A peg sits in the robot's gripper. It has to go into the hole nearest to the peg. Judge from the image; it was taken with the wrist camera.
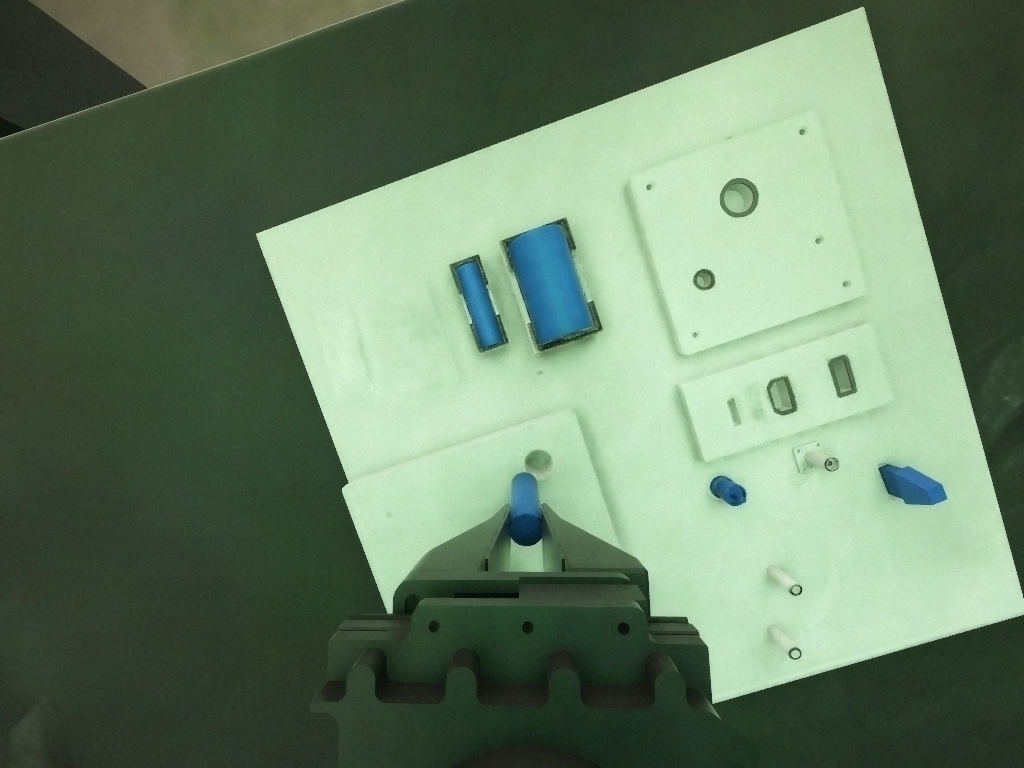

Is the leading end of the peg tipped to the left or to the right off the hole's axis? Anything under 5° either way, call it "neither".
neither

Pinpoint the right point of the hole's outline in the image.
(552, 462)

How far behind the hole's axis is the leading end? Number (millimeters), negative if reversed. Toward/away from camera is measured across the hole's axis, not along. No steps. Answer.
+11

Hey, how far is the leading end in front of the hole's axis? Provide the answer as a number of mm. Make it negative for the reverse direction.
-11

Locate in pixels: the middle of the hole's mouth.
(538, 463)

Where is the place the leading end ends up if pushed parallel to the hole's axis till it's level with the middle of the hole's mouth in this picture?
(524, 483)

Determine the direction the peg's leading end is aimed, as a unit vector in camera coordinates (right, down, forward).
[0.02, -0.11, 0.99]

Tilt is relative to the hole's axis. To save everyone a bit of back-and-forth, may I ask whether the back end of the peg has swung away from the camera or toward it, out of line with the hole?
Away

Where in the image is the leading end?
(524, 484)

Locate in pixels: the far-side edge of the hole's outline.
(539, 477)
